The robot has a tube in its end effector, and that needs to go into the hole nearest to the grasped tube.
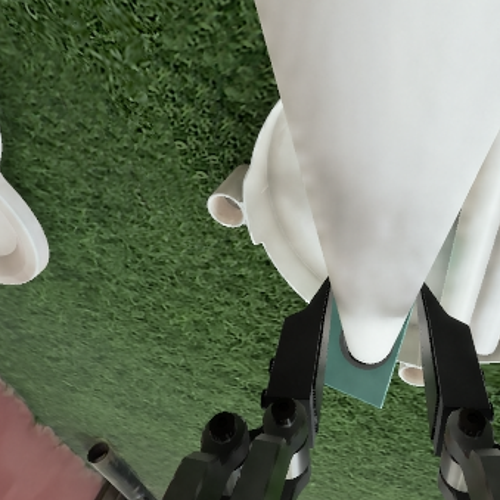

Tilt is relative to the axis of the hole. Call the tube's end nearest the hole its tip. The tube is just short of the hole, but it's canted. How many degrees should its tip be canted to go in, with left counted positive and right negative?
-3°
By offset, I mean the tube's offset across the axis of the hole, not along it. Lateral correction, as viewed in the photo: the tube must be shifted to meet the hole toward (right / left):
Left
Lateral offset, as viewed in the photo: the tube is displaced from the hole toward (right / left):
Right
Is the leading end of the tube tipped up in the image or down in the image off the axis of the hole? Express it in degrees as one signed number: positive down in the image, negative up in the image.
0
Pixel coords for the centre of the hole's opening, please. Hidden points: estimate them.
(366, 340)
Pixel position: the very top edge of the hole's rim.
(365, 316)
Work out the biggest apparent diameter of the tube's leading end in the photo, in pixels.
48 px
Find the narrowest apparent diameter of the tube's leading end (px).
46 px
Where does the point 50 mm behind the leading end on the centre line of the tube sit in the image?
(370, 325)
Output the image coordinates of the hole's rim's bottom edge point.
(367, 364)
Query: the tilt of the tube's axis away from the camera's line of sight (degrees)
8°
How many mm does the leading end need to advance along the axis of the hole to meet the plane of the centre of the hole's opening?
Can't tell exactly from nearly end-on: about 4 to 35 mm. A look from the side would settle it.
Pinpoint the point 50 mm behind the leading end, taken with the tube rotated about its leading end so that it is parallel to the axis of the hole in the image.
(365, 326)
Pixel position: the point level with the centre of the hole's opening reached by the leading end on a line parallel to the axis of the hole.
(369, 340)
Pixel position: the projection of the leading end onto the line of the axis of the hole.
(366, 338)
